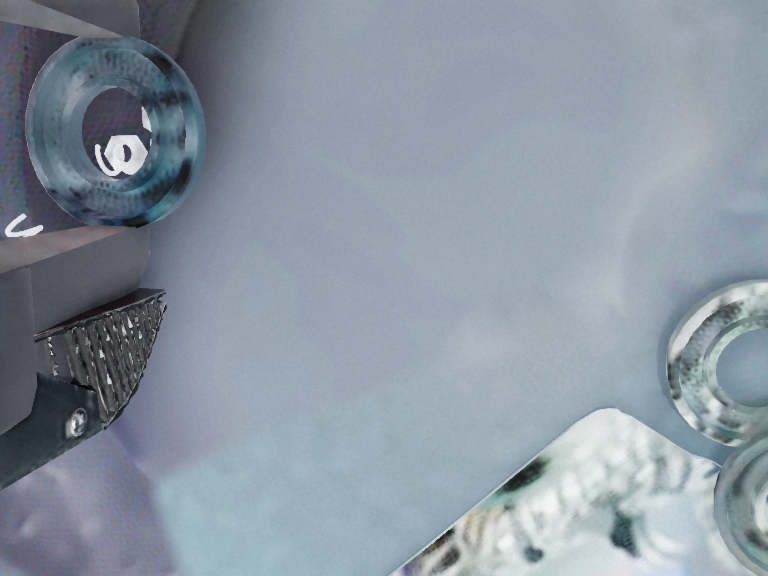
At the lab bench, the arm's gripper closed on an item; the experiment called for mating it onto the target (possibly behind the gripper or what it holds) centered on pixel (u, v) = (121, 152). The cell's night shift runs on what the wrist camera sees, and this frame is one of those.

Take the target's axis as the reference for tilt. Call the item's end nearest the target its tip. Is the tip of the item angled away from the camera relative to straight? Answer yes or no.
no
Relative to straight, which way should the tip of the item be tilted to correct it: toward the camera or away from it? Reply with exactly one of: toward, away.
away
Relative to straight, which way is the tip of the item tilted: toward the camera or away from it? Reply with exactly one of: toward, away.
toward
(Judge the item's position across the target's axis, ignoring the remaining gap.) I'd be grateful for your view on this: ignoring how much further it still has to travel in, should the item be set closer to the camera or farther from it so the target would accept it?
farther
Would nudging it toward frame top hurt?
Yes
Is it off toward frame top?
Yes
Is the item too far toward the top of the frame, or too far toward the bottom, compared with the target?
Too far toward the top
